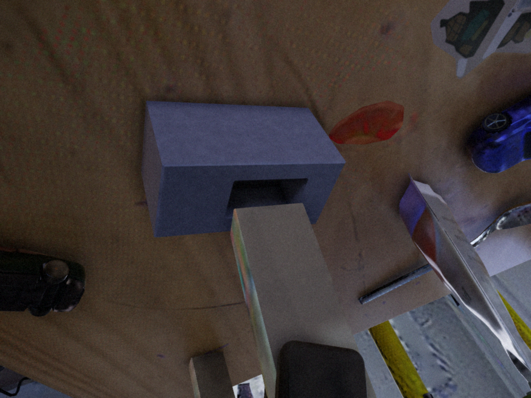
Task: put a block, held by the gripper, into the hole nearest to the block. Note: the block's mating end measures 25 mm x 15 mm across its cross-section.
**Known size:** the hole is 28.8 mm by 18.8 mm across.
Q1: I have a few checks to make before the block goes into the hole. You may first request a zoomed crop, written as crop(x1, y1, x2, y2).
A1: crop(190, 110, 430, 350)
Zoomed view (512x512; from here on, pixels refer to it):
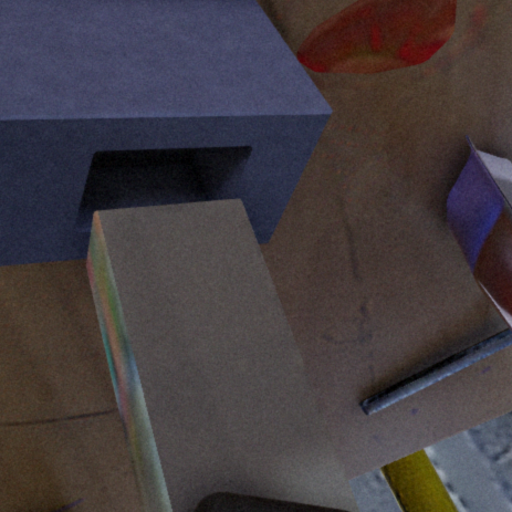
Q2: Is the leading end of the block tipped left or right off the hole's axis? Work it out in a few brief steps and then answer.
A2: Leading end at [162, 231]
30 mm back along its center line: [208, 392]
If it were straight, that would be at [228, 381]
The difference has a component of 22.7 px left
At about 6.88 px/mm, that's 22.7 / 6.88 = 3.3 mm
Its rear end leans asin(3.3 / 30) = 6° that way, so its leading end points right
So: Right
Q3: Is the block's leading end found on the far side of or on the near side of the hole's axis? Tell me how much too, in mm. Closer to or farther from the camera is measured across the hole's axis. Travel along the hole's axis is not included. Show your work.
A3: Leading end at [162, 231], hole at [163, 189]
Gap along the axis ≈ 6.7 mm
Pushed straight in, it lands at [149, 202]
Its miss has a component of 6.6 px to the far side
Scale that way ≈ 3.74 px/mm
Offset = 6.6 / 3.74 = 1.8 mm
So: 1.8 mm to the far side
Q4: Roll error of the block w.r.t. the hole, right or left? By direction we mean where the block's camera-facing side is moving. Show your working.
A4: Across its leading end, its midline runs from [88, 238] to [232, 224]
Matched to the hole, that would run from [90, 232] to [229, 230]
So it's rolled about 7° left
So: Left
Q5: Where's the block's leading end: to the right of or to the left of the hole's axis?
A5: Left
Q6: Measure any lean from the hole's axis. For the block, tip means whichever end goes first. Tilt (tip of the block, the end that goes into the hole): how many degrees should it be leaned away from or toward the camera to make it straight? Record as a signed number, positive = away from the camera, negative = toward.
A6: 2°
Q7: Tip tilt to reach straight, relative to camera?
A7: 2° away from the camera.
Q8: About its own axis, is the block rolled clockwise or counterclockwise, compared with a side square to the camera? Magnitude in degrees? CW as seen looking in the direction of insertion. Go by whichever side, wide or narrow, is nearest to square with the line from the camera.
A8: 18° clockwise
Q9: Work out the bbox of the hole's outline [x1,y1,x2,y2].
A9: [72, 145, 254, 233]
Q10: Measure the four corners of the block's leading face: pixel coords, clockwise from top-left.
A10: [93, 209], [241, 196], [223, 251], [84, 265]
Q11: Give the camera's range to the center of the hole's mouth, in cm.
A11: 15.0 cm
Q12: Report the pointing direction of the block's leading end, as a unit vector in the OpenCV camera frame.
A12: [-0.23, -0.76, 0.61]
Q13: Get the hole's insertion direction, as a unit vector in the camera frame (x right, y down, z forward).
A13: [-0.32, -0.70, 0.64]
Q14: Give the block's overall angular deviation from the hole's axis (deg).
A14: 7
